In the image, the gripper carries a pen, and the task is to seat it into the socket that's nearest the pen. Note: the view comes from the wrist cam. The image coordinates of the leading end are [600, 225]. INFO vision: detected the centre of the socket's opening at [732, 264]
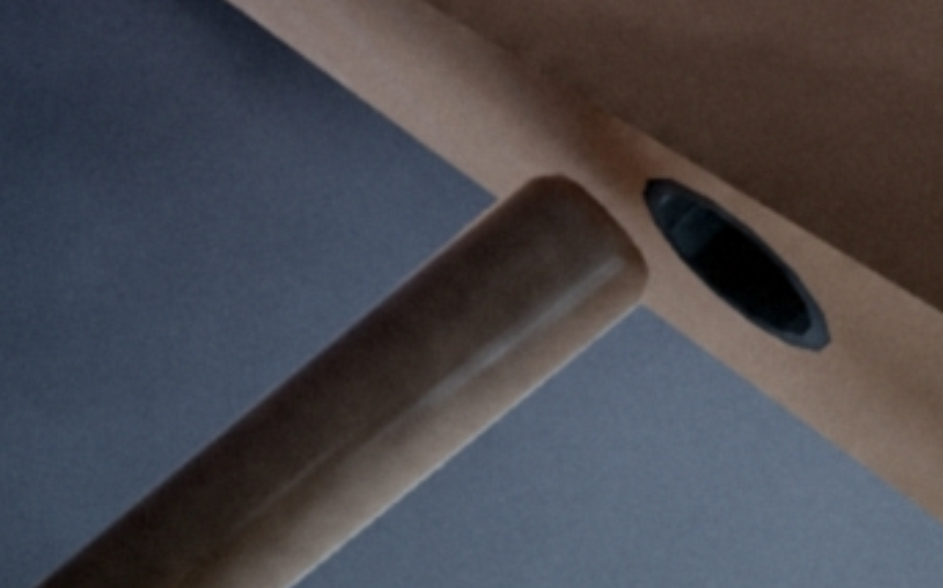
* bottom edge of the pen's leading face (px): [659, 289]
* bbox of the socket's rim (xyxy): [659, 194, 811, 334]
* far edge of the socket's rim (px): [708, 280]
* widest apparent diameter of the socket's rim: 197 px
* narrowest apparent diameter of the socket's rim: 58 px
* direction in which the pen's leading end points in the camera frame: [0.76, -0.64, -0.07]
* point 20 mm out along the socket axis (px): [461, 507]
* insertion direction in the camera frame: [0.74, -0.67, -0.02]
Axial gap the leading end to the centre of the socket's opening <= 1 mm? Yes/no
no
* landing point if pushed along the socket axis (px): [642, 187]
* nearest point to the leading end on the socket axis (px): [688, 304]
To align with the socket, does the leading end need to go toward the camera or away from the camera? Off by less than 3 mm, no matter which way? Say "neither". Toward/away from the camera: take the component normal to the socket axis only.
neither
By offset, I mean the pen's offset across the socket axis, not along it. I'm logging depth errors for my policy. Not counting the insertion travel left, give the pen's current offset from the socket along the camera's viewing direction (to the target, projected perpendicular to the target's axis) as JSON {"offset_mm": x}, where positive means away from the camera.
{"offset_mm": 1.1}
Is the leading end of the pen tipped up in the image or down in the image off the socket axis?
down
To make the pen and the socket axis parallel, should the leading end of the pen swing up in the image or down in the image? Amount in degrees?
3° up
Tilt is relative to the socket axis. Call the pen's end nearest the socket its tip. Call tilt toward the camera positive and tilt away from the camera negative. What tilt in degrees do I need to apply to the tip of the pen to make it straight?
-2°
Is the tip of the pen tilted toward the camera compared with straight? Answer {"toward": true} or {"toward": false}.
{"toward": true}
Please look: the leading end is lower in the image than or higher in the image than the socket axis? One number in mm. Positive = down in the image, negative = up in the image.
-6.4
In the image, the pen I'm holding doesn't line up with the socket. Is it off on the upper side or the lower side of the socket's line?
upper
